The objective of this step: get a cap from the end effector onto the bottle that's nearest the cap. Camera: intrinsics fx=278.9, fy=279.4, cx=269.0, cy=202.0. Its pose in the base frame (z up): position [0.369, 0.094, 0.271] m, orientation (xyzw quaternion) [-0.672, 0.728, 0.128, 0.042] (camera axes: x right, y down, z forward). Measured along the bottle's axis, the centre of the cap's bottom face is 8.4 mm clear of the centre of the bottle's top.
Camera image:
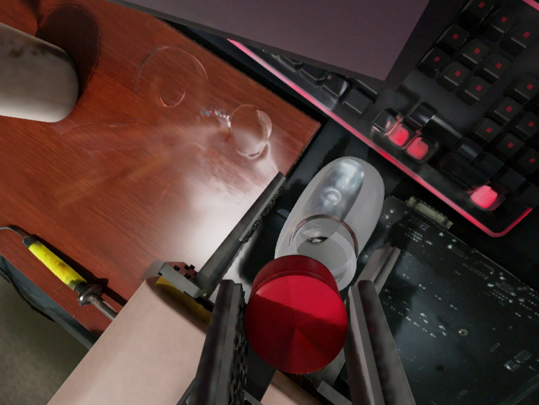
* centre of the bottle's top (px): [320, 262]
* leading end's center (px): [294, 297]
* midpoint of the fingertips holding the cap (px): [295, 305]
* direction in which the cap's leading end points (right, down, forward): [0.07, -0.12, 0.99]
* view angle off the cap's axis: 25.4 degrees
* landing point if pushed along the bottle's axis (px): [298, 287]

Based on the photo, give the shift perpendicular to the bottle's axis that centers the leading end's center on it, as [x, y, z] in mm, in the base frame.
[9.6, -9.0, 0.0]

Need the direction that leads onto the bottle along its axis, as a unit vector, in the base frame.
[0.00, 0.00, -1.00]

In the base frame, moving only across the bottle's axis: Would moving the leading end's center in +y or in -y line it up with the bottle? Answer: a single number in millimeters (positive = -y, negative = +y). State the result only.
+9.0

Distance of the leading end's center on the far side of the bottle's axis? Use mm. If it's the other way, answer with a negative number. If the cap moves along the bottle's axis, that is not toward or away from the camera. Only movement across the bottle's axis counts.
+11.9

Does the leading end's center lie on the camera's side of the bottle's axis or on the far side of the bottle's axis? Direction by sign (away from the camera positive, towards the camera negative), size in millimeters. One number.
+11.9

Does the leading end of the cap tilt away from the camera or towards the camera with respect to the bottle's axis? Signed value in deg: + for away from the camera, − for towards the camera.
+3.0

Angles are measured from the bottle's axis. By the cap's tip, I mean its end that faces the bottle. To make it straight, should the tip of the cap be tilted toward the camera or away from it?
The tip should be tilted 3.0° toward the camera.
